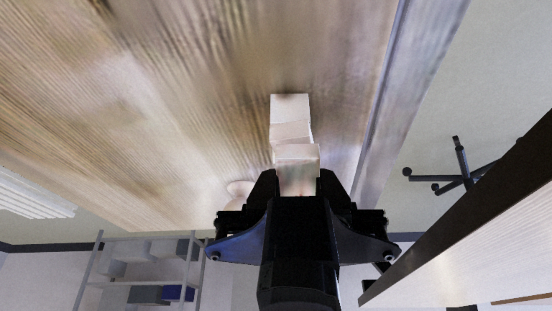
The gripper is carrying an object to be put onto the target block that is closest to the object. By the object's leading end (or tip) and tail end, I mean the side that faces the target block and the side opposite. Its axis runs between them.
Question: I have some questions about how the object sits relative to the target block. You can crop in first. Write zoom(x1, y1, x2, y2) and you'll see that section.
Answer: zoom(240, 100, 350, 210)
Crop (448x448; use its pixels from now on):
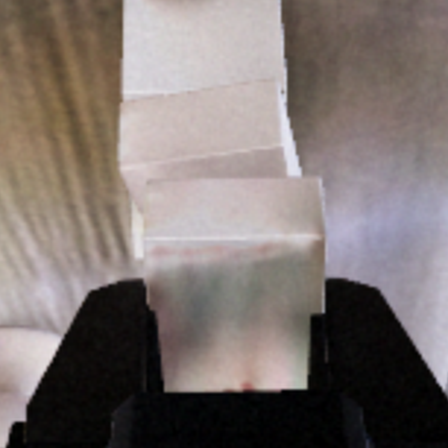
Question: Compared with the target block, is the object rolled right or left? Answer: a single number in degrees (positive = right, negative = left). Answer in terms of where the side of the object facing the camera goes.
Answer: +10
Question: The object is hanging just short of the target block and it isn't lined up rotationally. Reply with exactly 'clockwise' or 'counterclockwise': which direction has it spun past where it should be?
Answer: clockwise
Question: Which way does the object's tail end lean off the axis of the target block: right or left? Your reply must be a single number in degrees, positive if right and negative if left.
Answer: -1
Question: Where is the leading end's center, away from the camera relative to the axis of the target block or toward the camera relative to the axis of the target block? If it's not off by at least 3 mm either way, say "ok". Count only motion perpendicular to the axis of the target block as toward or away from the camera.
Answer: toward
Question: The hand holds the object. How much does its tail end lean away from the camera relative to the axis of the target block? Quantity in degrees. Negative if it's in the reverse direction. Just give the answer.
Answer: -15
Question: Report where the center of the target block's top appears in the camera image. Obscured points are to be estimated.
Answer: (230, 244)
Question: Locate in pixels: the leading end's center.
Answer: (236, 300)
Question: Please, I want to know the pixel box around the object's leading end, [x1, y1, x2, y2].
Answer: [145, 173, 321, 403]
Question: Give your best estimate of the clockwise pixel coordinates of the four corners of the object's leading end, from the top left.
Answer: (145, 178), (321, 173), (312, 402), (167, 403)
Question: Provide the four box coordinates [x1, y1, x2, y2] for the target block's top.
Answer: [115, 145, 325, 321]
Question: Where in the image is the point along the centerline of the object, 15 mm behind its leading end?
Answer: (237, 364)
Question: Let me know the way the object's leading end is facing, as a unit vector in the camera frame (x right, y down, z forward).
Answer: [0.05, -0.68, 0.73]
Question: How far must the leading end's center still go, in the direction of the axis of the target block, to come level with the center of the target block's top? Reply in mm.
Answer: 15 mm
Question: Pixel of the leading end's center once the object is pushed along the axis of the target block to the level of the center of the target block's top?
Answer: (233, 232)
